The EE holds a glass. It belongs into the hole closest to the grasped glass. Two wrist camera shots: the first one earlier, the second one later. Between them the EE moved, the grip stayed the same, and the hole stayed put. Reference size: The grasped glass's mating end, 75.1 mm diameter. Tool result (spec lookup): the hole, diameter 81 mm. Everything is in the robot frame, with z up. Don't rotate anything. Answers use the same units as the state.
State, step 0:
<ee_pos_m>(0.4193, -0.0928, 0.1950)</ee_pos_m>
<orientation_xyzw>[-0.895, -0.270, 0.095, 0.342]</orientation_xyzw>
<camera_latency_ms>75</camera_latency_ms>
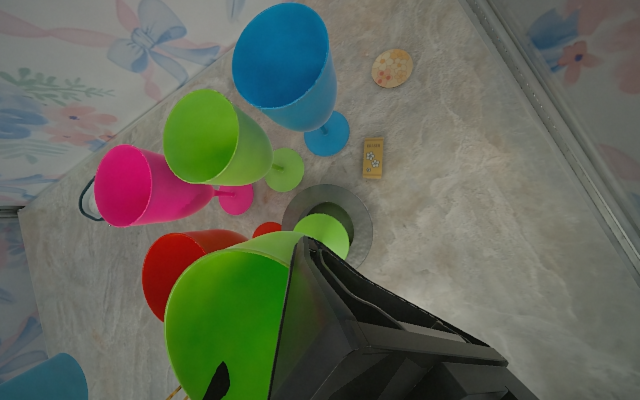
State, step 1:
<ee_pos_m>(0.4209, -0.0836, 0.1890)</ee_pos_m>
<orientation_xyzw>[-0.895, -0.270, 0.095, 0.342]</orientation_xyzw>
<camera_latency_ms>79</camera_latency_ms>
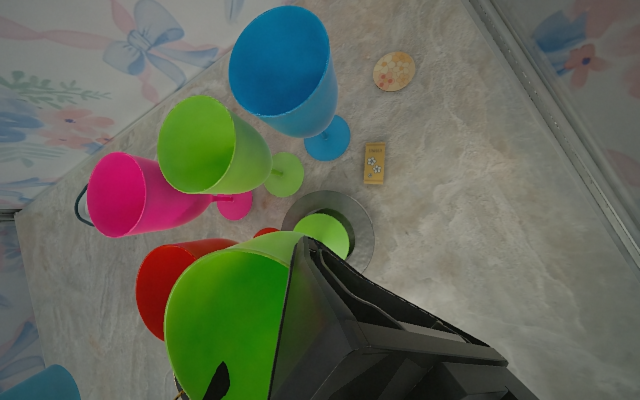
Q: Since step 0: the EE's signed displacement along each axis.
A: (0.0016, 0.0092, -0.0060)

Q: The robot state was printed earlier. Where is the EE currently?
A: (0.4209, -0.0836, 0.1890)
